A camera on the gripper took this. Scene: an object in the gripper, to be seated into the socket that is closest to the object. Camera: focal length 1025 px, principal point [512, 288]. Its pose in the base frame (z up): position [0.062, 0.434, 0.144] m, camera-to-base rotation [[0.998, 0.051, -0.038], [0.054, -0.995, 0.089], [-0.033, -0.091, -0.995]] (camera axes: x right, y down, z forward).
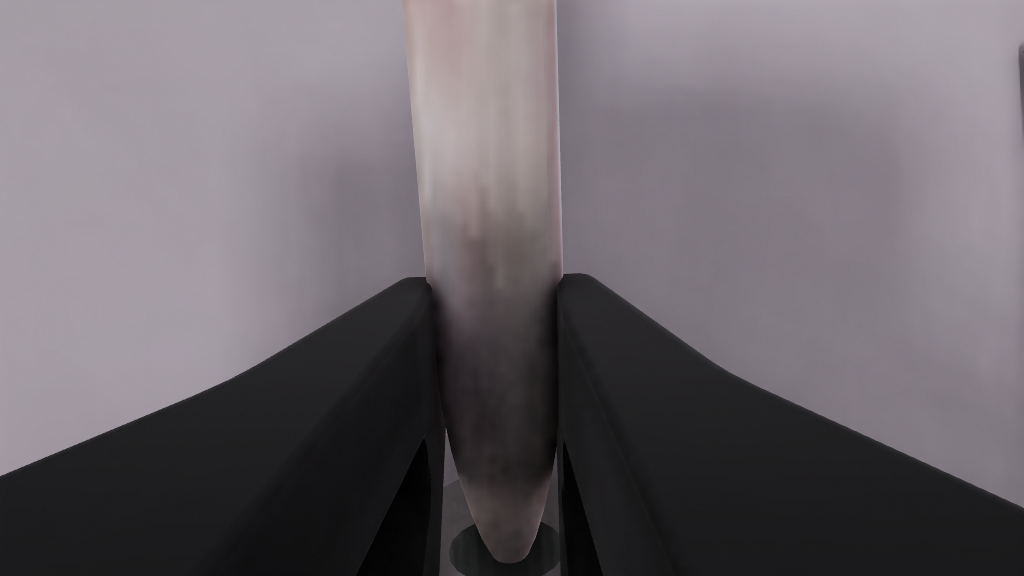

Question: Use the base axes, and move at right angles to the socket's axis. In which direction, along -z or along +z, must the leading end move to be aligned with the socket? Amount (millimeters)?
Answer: -z, 1.6 mm
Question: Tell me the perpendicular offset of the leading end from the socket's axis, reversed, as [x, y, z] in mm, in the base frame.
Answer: [-0.5, 0.7, -1.6]
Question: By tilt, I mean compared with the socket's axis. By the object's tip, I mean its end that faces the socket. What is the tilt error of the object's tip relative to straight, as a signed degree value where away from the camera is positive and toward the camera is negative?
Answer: +4.4°
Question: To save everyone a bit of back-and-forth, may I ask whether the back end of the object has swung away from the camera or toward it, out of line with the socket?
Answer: Toward
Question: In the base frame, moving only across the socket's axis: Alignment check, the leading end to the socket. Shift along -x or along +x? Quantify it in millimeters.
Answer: -x, 0.5 mm
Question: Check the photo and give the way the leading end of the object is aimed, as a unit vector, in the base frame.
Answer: [0.08, -0.86, -0.50]
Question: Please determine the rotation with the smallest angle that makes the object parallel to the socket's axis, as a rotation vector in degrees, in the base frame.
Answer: [-4, -1, 0]
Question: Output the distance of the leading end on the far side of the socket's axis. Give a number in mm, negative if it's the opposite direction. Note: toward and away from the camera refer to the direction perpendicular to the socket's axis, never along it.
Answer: -1.7
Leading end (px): [509, 551]
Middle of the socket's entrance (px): [506, 548]
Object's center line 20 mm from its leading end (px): [499, 357]
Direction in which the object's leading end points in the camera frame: [0.04, 0.91, 0.41]
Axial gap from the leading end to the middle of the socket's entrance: 0.9 mm
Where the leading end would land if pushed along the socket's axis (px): [510, 559]
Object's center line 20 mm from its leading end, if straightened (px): [497, 349]
